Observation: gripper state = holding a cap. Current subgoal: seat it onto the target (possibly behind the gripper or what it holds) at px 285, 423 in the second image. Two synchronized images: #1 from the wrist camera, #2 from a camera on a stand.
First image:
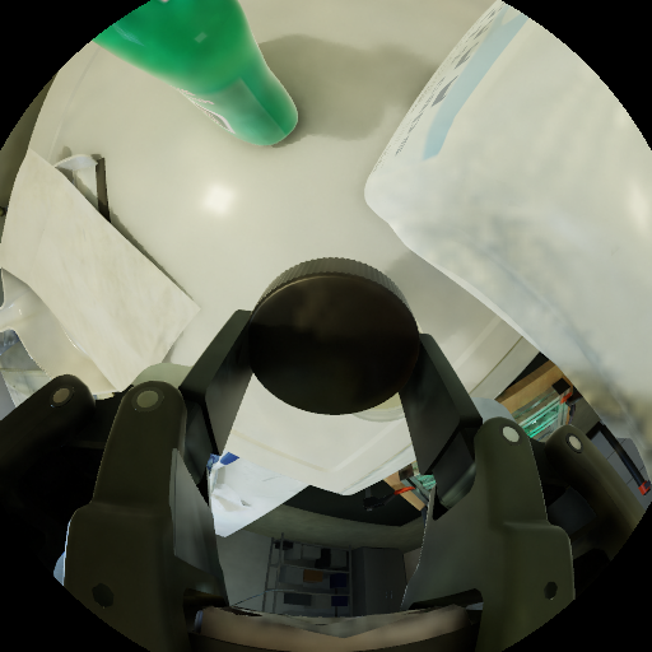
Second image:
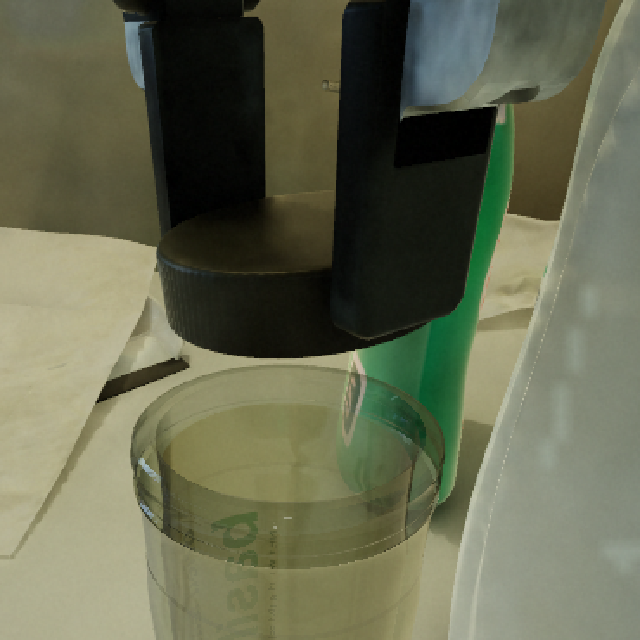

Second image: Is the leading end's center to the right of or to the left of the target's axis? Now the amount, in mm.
2.3 mm right
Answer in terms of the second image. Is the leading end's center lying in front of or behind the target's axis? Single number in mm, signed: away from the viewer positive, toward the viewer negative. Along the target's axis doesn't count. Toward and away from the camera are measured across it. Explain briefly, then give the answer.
The second image: leading end at [304, 299], target at [285, 423]
The first image: leading end at [332, 334], target at [390, 385]
Let g be the gap along the axis, d the offset away from the second image's camera, and s the offset to the right in the second image
s ≈ 2.3 mm
In the second image it looks 22.8 mm out along the axis: 0.88 g + 0.47 d - 0.01 s = 22.8
In the first image it looks -20.8 mm out along the axis: 0.66 g - 0.68 d - 0.31 s = -20.8
Solving: g = 6.7 mm, d = 36.0 mm
=> +36.0
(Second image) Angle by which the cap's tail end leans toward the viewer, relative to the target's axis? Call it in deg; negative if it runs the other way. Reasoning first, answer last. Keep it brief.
If it were straight, the cap would be seen about 73° from end-on
It's seen about 70° from end-on
Its tail end leans 73 - 70 = 3° toward the viewer, so its leading end points away from the viewer
=> +3
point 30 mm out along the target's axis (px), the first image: [406, 444]
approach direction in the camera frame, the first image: [0.02, -0.44, 0.90]
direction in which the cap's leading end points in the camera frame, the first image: [0.05, -0.52, 0.85]
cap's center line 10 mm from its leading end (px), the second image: [301, 242]
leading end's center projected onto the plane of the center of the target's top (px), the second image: [302, 335]
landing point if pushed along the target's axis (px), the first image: [332, 325]
